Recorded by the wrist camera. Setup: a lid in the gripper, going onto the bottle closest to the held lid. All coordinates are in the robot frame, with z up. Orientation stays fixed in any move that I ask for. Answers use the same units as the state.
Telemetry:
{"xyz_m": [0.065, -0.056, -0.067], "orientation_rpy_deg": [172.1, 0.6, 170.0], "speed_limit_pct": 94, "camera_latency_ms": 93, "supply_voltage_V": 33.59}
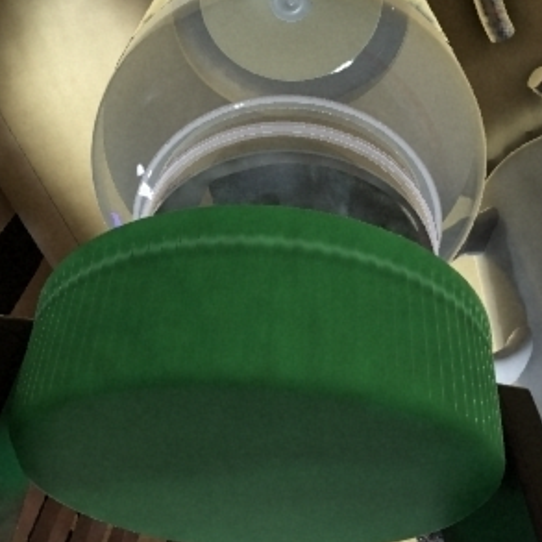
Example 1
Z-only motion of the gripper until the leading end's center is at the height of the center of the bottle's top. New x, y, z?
[0.065, -0.056, -0.090]
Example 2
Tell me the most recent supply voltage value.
33.59 V
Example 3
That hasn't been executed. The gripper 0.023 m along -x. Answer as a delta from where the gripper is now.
[-0.023, 0.000, 0.000]
